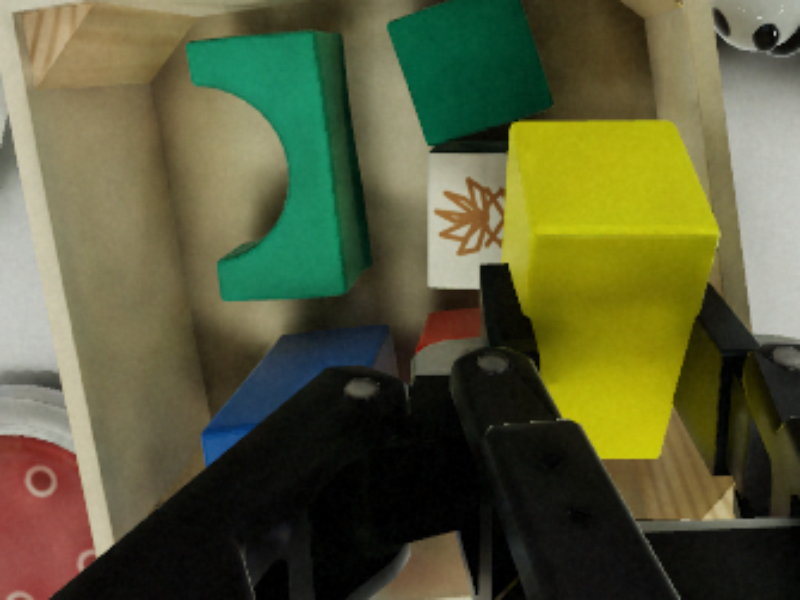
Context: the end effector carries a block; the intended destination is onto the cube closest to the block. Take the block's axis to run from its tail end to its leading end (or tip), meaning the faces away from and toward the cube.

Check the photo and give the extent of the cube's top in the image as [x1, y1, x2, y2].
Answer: [425, 150, 570, 294]

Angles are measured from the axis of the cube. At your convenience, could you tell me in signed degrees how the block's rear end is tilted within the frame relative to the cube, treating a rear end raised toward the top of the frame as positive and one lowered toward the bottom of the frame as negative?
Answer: -32°

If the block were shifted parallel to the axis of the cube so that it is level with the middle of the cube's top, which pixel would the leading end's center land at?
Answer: (571, 224)

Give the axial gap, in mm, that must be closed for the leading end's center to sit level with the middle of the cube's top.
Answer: Can't tell exactly when looking along the axis: about 0 to 21 mm. A side view would help.

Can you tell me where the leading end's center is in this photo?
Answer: (576, 242)

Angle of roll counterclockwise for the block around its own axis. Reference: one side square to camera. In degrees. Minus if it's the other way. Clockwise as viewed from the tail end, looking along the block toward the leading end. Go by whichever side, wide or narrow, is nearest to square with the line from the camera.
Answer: -13

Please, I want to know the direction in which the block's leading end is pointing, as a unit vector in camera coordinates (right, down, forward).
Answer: [-0.02, -0.62, 0.78]

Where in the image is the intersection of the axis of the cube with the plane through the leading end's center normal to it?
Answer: (494, 240)

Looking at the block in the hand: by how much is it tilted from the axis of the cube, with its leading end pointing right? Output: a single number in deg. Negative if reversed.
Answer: -5

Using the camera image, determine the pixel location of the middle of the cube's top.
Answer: (496, 222)
